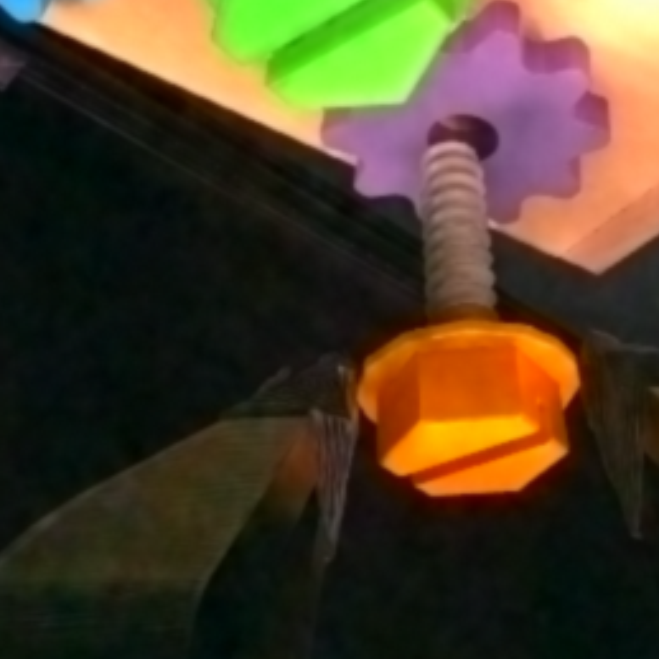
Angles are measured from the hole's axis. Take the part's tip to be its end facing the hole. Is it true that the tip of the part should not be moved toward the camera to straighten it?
No
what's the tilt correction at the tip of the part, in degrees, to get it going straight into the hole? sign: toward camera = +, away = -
+3°
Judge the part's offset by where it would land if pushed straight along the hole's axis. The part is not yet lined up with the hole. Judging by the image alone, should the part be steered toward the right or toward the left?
Toward the right
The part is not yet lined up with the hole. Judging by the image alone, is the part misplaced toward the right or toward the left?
Toward the left
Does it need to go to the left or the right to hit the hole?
right
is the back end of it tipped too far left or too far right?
right
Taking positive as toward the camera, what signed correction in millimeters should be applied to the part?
+3.4 mm
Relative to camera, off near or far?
Far
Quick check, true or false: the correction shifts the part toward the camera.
True
